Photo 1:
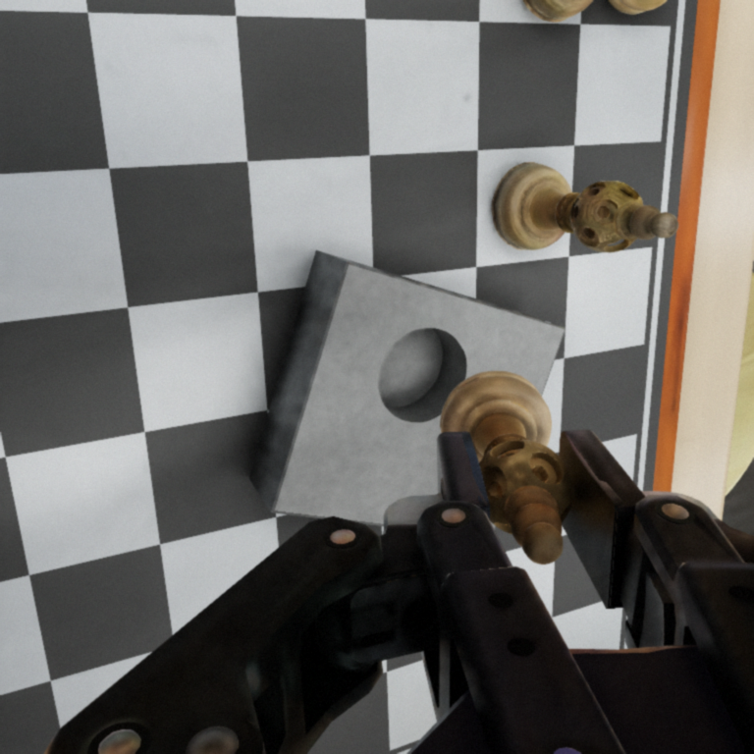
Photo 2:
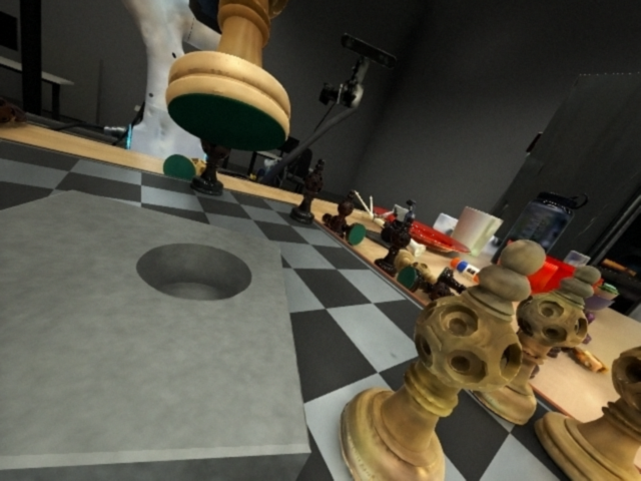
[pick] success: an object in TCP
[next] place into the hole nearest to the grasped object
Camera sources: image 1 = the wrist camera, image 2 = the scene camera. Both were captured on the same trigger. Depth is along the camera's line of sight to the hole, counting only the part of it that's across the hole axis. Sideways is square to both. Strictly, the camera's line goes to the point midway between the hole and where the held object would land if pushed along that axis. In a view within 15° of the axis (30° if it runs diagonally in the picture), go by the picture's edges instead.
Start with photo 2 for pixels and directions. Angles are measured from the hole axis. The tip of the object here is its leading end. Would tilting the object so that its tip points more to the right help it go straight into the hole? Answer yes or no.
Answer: no
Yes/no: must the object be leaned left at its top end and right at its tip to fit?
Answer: no
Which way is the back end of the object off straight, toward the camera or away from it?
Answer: Away from the camera, by 24°.
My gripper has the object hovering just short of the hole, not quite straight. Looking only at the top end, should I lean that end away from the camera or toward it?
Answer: Toward the camera.
